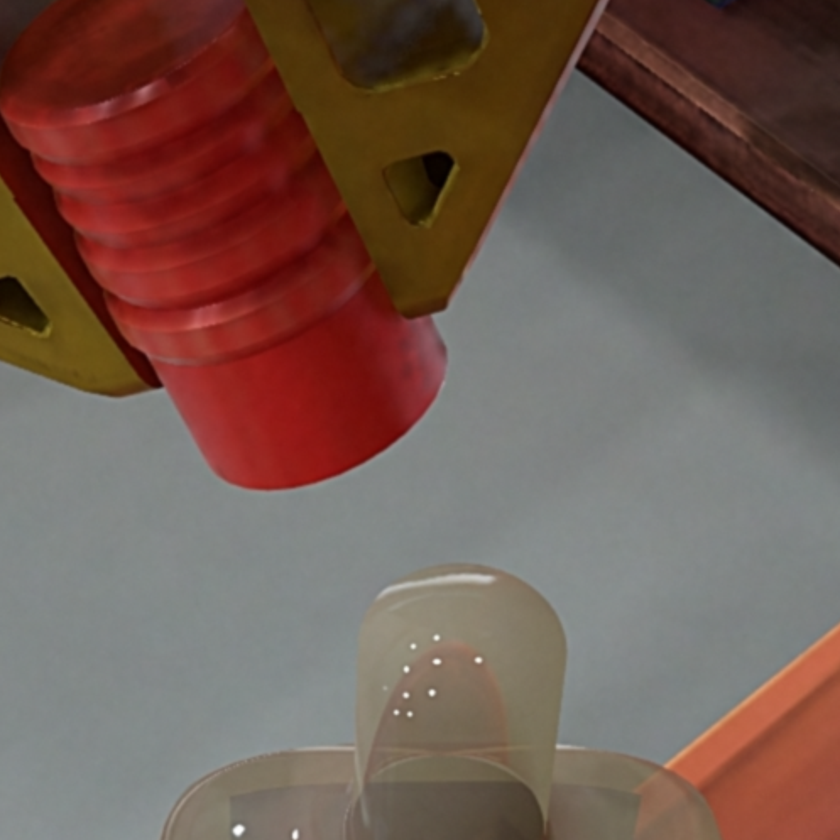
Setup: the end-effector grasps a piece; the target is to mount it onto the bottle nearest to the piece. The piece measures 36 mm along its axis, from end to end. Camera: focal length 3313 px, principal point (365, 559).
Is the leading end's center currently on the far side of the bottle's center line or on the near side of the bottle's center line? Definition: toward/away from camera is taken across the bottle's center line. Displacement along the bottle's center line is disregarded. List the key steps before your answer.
Leading end at (327, 406), bottle at (462, 647)
Gap along the axis ≈ 37.7 mm
Pushed straight on, it lands at (321, 678)
Its miss has a component of 38.3 px to the near side
Scale that way ≈ 9.42 px/mm
Offset = 38.3 / 9.42 = 4.1 mm
So: near side
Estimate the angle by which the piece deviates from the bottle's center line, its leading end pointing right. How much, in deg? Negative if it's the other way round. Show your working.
Leading end at (327, 406)
30 mm back along its center line: (166, 95)
If it were straight, that would be at (333, 139)
The difference has a component of 173.4 px left
At about 13.93 px/mm, that's 173.4 / 13.93 = 12.4 mm
Its upper end leans asin(12.4 / 30) = 24° that way, so its leading end points right
So: 24
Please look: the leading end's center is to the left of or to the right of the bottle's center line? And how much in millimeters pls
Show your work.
Leading end at (327, 406), bottle at (462, 647)
Gap along the axis ≈ 37.7 mm
Pushed straight on, it lands at (321, 678)
Its miss has a component of 138.9 px left
Scale that way ≈ 11.43 px/mm
Offset = 138.9 / 11.43 = 12.2 mm
So: left, 12.2 mm
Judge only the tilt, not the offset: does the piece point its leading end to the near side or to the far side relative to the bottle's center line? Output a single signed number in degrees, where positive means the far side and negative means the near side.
-15
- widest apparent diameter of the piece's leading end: 266 px
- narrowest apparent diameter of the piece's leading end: 140 px
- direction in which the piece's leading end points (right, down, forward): [0.38, 0.73, 0.57]
